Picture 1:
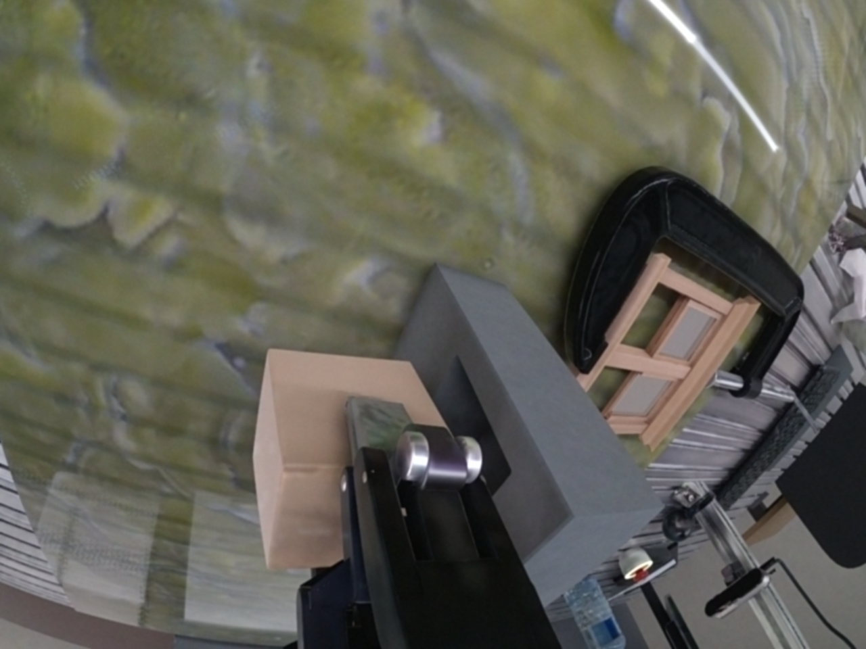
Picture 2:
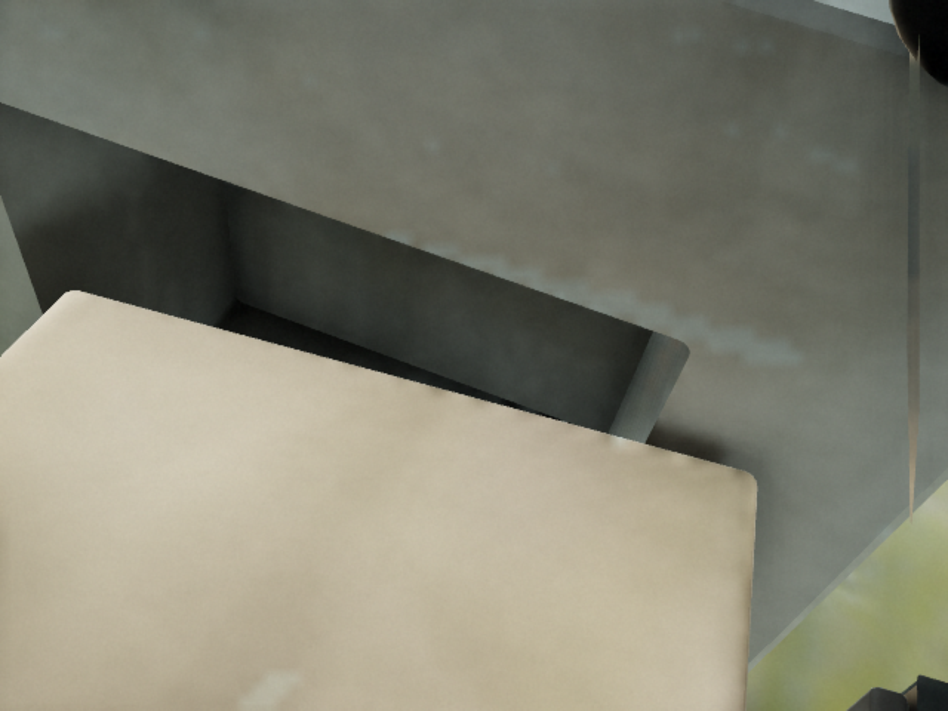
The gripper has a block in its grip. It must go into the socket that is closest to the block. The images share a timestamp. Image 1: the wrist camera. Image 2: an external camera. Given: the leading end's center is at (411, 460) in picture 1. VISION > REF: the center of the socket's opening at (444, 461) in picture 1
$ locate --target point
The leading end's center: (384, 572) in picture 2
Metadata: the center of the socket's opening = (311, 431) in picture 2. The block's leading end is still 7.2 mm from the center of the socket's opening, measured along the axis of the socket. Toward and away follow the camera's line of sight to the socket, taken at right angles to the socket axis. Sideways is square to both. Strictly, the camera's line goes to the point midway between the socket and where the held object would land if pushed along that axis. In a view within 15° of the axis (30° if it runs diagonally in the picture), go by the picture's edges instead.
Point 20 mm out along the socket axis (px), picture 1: (397, 456)
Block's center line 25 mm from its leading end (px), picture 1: (354, 461)
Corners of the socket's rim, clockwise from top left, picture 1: (457, 353), (512, 472), (431, 566), (401, 453)
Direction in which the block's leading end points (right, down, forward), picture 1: [0.87, 0.11, 0.48]
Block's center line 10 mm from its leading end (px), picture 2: (350, 655)
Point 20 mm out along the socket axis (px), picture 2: (213, 598)
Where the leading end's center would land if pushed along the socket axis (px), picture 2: (410, 517)
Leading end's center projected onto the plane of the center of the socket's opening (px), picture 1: (427, 462)
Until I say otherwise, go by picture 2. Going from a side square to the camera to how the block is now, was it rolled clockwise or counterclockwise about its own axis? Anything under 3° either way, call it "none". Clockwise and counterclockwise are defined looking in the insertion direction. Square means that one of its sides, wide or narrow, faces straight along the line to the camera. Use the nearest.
Counterclockwise
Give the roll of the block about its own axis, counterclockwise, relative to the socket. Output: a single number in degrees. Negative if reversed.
4
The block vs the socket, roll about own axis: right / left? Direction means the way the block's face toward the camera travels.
Left
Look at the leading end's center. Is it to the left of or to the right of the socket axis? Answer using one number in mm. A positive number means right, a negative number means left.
14
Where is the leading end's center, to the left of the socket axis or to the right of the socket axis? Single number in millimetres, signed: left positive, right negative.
-14
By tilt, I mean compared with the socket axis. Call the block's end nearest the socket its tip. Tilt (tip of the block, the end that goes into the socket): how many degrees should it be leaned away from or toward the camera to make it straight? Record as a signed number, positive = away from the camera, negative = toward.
-7°
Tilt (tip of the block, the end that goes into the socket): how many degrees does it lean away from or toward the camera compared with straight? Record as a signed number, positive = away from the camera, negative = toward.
7°
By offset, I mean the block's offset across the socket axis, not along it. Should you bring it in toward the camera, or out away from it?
In toward the camera
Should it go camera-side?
Yes.
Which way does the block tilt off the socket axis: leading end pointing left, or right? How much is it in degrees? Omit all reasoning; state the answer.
1° left
